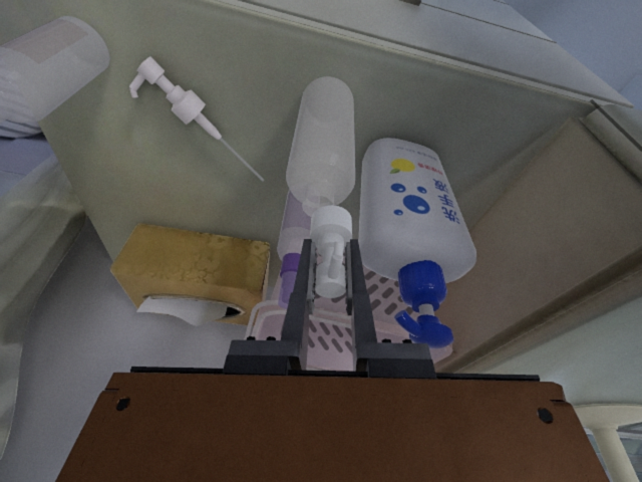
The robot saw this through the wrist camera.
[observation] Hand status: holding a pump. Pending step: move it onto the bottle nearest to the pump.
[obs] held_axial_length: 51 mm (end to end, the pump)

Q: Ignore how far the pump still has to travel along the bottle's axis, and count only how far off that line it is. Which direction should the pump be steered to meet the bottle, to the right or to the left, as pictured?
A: It should be steered to the left.
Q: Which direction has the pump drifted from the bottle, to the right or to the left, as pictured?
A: It has drifted to the right.
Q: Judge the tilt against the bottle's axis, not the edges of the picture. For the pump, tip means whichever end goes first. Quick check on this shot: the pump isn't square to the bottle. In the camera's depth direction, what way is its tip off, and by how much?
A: Away from the camera, 2°
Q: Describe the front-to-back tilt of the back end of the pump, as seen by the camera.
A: Leaning toward the camera
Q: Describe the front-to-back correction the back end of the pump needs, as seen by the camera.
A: Leaning away from the camera
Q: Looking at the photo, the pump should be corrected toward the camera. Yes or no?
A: Yes
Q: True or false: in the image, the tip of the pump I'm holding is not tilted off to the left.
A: False
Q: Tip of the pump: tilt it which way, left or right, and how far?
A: 2° to the right
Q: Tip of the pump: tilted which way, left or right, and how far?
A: 2° to the left
